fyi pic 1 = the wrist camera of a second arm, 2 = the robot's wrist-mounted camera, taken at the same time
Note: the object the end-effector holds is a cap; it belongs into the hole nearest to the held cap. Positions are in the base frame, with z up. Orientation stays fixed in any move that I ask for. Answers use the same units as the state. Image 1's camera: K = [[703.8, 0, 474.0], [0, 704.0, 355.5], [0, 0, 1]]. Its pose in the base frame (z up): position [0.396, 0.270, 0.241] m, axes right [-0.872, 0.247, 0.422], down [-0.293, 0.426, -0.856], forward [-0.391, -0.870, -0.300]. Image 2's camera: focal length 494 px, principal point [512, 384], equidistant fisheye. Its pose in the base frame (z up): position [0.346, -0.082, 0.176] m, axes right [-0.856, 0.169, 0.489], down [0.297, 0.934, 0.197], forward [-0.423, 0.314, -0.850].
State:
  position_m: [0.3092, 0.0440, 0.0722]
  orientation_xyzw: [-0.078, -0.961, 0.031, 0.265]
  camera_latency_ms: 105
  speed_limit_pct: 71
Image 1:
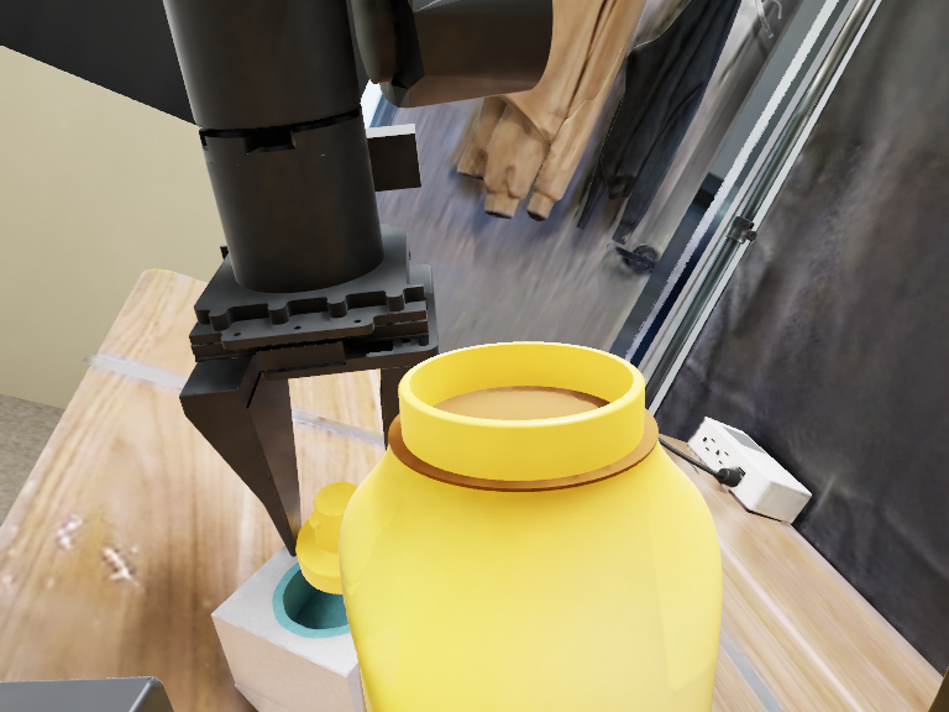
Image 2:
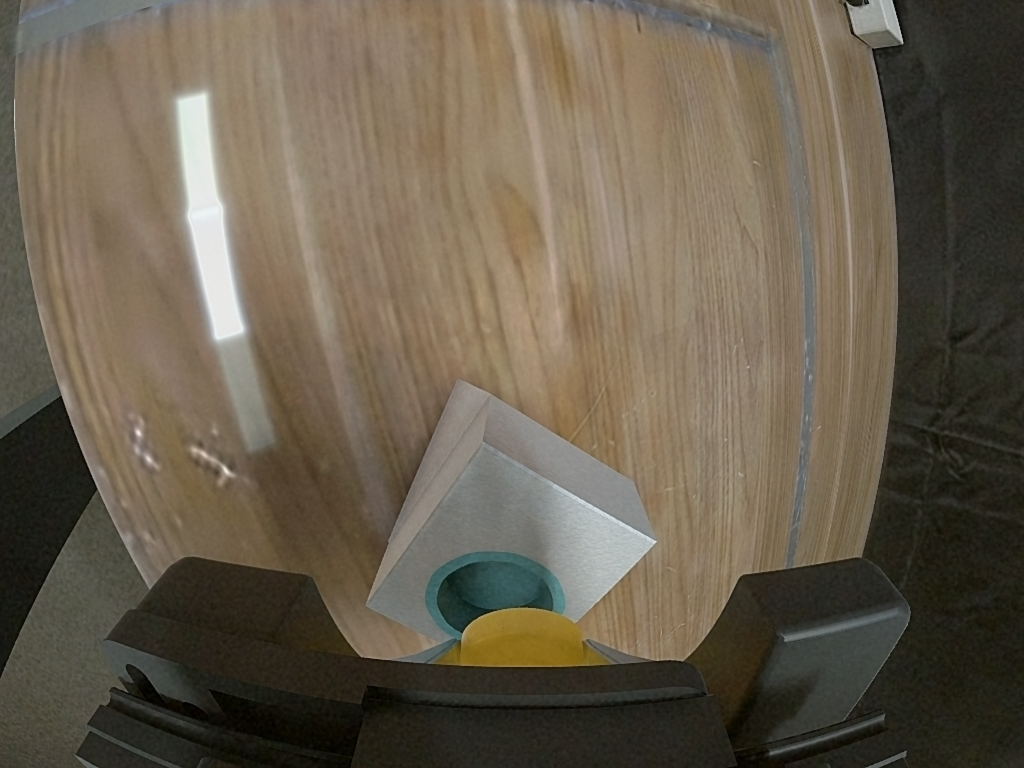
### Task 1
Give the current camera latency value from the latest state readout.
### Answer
105 ms
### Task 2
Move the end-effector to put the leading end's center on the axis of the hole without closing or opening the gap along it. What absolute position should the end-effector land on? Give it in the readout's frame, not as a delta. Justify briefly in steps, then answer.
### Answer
Now at [0.3092, 0.0440, 0.0722]
Move by [0.0084, -0.0022, -0.0050]
x: 0.3092 + 0.0084 = 0.3176
y: 0.0440 - 0.0022 = 0.0418
z: 0.0722 - 0.0050 = 0.0672
Answer: [0.3176, 0.0418, 0.0672]
